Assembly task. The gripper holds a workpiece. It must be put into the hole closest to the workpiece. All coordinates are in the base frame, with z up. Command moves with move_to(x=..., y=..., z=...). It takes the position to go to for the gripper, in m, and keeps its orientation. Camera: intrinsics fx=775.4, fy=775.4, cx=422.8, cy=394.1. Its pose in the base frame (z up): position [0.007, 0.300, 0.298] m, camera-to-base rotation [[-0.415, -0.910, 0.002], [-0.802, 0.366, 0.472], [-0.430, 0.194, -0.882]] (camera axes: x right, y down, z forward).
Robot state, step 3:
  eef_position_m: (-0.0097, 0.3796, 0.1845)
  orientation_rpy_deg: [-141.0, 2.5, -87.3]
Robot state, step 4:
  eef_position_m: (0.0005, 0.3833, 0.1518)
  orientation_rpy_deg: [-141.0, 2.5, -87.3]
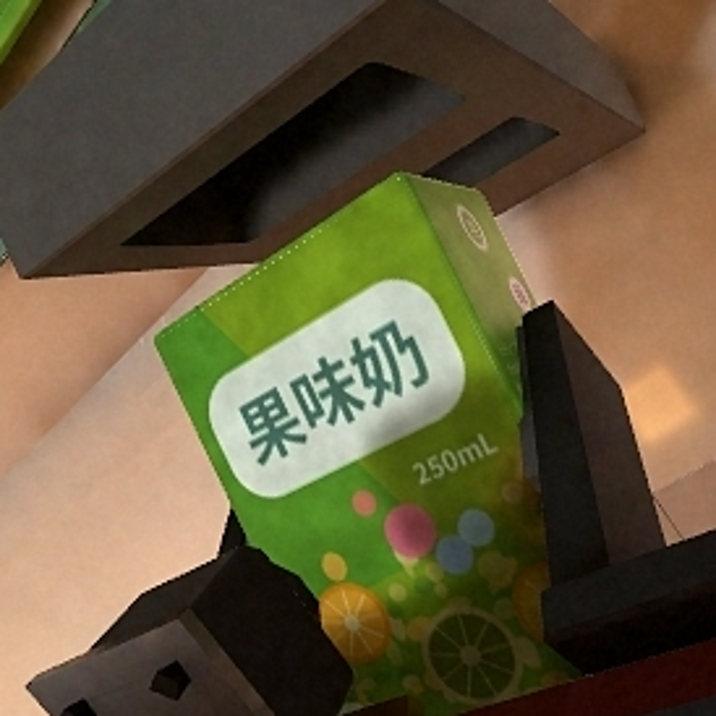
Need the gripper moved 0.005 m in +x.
move_to(x=0.0055, y=0.3833, z=0.1518)

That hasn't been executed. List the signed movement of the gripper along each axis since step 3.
(0.0102, 0.0037, -0.0327)
